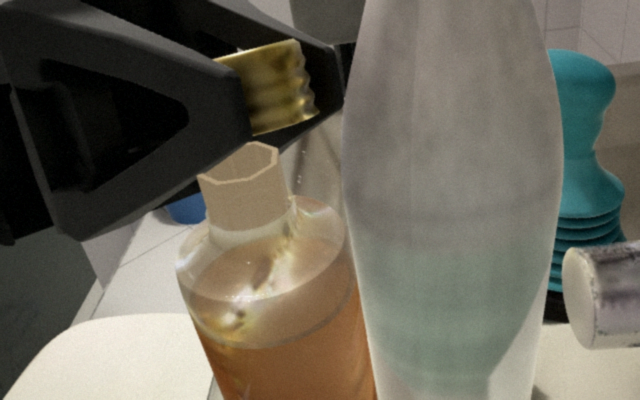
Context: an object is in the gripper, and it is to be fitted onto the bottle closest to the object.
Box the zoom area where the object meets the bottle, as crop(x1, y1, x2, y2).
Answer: crop(140, 10, 430, 300)
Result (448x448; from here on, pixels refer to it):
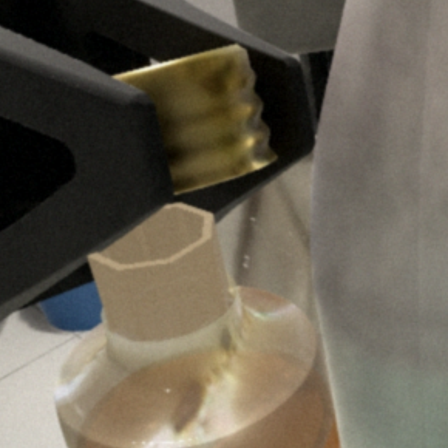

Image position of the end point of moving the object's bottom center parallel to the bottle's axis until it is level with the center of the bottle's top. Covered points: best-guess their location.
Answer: [204, 216]

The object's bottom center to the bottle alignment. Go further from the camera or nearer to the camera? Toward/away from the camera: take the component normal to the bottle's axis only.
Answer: Nearer

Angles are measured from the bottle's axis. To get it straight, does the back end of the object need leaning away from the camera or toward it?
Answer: Toward the camera

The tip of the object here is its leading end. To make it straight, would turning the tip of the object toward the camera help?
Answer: No

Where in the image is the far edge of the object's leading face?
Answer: [192, 168]

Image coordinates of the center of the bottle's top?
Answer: [151, 234]

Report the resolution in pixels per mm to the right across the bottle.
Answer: 6.4

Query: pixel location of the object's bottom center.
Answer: [196, 177]

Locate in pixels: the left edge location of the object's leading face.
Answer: [114, 199]

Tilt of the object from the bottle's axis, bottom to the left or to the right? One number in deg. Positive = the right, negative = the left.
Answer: 2

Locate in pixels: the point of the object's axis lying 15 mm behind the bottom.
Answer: [169, 82]

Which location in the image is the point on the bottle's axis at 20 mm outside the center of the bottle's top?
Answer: [120, 116]

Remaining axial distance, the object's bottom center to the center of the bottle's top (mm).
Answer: 6.9 mm
